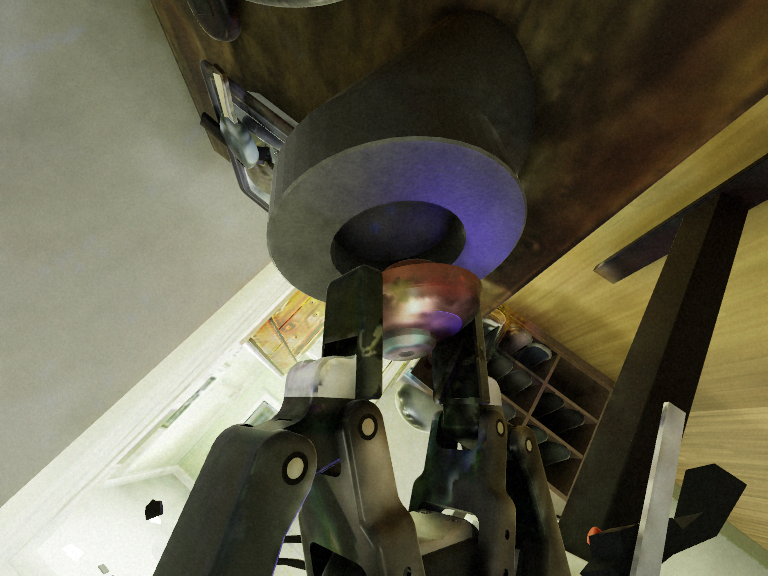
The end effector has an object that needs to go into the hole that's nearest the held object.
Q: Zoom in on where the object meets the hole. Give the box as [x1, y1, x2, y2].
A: [290, 170, 590, 470]
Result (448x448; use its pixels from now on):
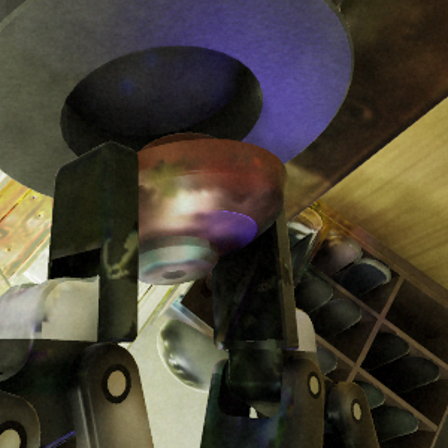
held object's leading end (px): [180, 158]
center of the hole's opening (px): [162, 121]
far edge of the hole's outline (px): [172, 173]
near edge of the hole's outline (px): [147, 48]
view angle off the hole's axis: 52.6°
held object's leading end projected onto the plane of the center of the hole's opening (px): [174, 125]
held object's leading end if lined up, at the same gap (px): [167, 154]
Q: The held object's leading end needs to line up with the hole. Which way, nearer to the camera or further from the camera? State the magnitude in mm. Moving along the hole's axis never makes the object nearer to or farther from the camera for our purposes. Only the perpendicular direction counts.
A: 2.8 mm nearer
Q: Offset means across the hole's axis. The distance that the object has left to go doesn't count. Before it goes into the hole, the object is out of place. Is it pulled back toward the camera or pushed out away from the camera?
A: Pushed out
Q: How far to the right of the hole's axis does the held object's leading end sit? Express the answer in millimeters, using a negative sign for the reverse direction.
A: 3.0
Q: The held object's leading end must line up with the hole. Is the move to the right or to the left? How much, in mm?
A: 3.0 mm left
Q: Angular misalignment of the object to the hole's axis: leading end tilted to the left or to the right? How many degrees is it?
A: 1.3° right
